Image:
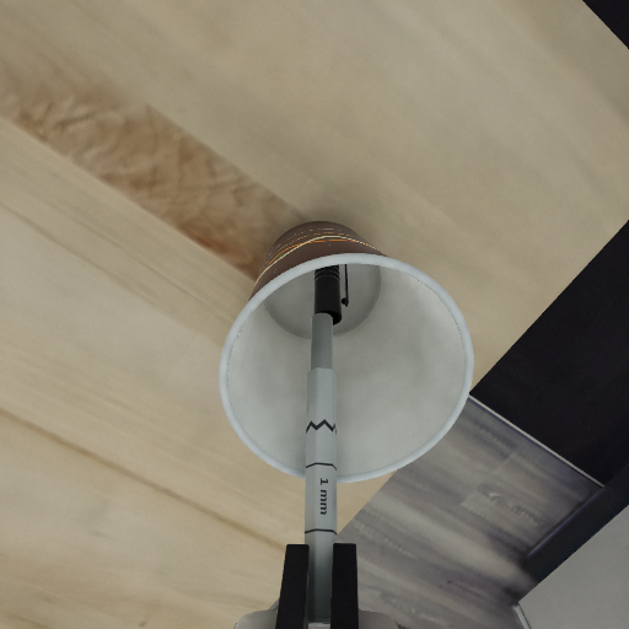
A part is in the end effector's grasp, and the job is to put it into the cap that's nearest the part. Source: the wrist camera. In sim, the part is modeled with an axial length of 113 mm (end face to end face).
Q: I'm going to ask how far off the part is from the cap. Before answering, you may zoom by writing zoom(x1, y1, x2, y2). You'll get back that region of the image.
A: zoom(250, 270, 380, 400)
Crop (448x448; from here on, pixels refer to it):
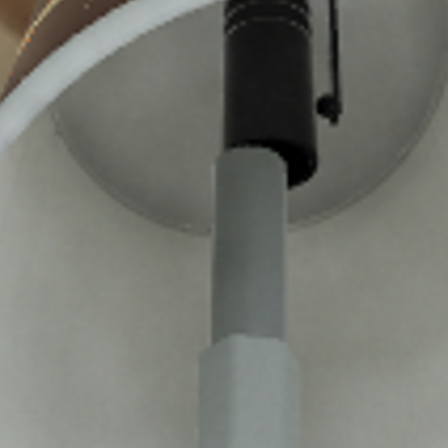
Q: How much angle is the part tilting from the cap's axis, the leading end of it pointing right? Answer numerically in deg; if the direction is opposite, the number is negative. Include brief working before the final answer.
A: Leading end at (249, 167)
30 mm back along its center line: (248, 383)
If it were straight, that would be at (251, 383)
The difference has a component of 3.1 px left
At about 8.77 px/mm, that's 3.1 / 8.77 = 0.4 mm
Its back end leans asin(0.4 / 30) = 1° that way, so its leading end points right
=> 1
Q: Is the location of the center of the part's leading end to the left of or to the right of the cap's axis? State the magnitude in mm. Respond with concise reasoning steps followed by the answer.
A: Leading end at (249, 167), cap at (269, 165)
Gap along the axis ≈ 2.4 mm
Pushed straight in, it lands at (249, 151)
Its miss has a component of 20.3 px left
Scale that way ≈ 8.02 px/mm
Offset = 20.3 / 8.02 = 2.5 mm
=> 2.5 mm left
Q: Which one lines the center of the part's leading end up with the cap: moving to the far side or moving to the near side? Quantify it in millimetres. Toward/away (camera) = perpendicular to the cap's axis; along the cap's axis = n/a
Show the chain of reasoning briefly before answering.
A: Leading end at (249, 167), cap at (269, 165)
Gap along the axis ≈ 2.4 mm
Pushed straight in, it lands at (249, 151)
Its miss has a component of 14.0 px to the near side
Scale that way ≈ 4.6 px/mm
Offset = 14.0 / 4.6 = 3.0 mm
=> 3.0 mm to the far side
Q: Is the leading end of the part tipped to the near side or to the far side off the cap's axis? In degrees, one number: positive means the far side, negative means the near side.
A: 0
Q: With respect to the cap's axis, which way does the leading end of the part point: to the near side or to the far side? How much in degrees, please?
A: 0°
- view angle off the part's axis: 55°
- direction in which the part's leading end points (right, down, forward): [0.01, -0.82, 0.58]
